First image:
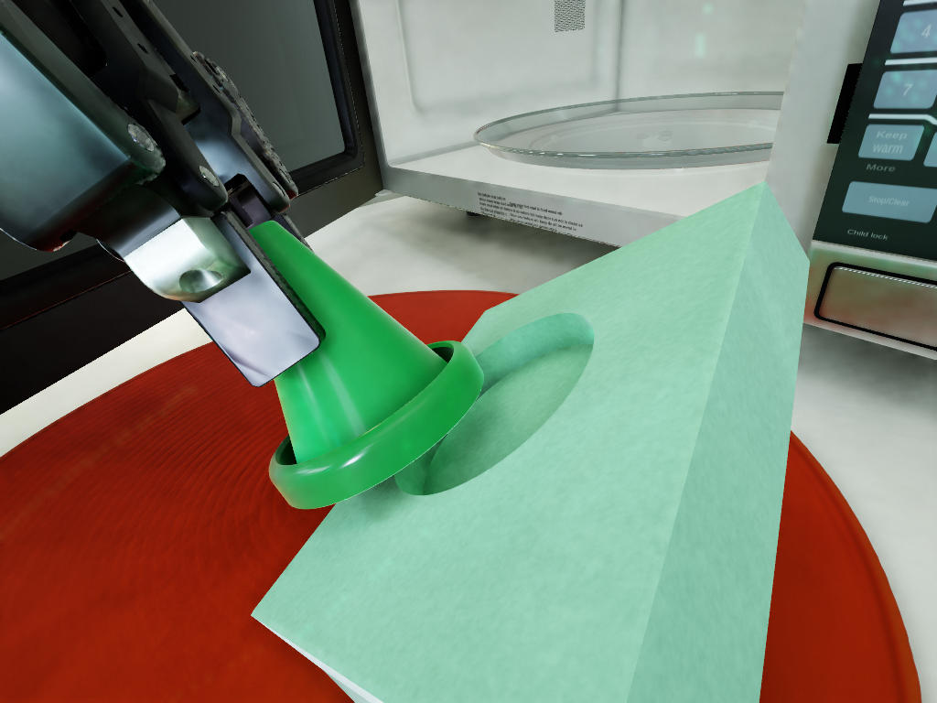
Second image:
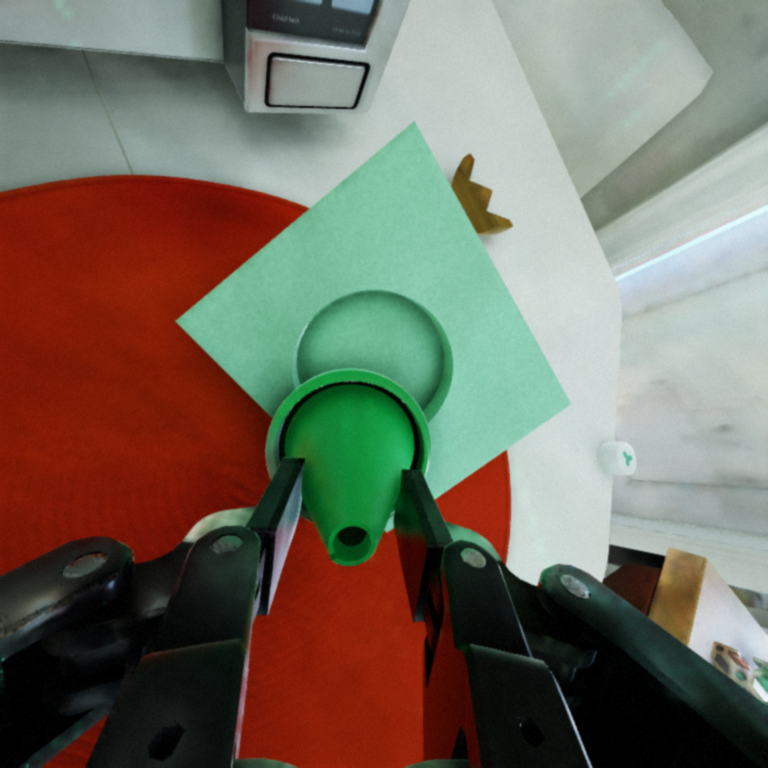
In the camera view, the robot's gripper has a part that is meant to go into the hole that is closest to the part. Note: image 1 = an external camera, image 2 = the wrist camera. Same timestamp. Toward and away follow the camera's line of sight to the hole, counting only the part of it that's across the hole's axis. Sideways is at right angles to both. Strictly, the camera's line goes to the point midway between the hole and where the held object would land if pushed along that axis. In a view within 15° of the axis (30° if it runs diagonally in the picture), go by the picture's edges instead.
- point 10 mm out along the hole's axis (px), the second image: (377, 380)
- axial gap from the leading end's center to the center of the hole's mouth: 9.0 mm
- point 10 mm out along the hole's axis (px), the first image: (466, 370)
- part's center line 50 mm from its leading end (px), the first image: (294, 289)
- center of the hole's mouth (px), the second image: (375, 373)
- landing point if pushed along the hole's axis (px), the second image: (350, 436)
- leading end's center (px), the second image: (350, 445)
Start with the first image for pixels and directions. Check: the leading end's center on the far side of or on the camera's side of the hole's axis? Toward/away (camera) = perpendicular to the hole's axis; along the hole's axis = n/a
far side
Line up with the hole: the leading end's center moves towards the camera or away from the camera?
towards
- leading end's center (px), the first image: (386, 428)
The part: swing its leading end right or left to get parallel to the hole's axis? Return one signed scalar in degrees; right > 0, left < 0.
10
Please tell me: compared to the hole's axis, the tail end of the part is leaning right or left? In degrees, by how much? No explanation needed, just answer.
right, 10°
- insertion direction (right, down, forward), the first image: [0.63, 0.73, 0.28]
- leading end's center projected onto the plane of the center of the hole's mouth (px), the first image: (405, 447)
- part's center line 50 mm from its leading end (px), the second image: (351, 502)
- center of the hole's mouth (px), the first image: (487, 394)
